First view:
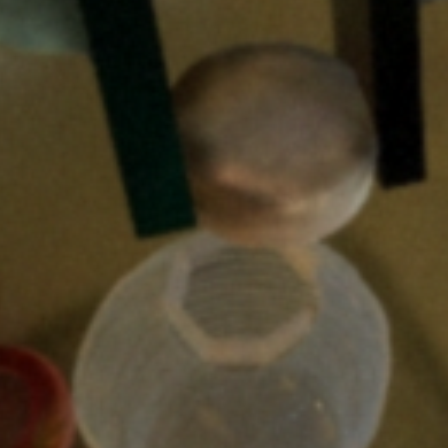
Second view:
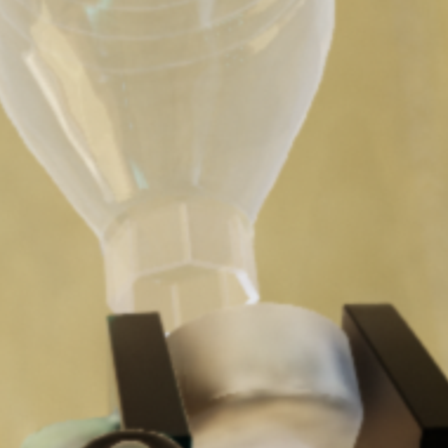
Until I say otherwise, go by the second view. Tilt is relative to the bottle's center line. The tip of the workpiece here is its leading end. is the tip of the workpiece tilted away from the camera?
yes
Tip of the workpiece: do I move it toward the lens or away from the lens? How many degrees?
Toward the lens, 5.7°
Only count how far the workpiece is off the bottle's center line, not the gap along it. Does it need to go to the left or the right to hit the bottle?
left
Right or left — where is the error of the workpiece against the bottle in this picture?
Right
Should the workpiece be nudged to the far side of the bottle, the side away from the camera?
Yes
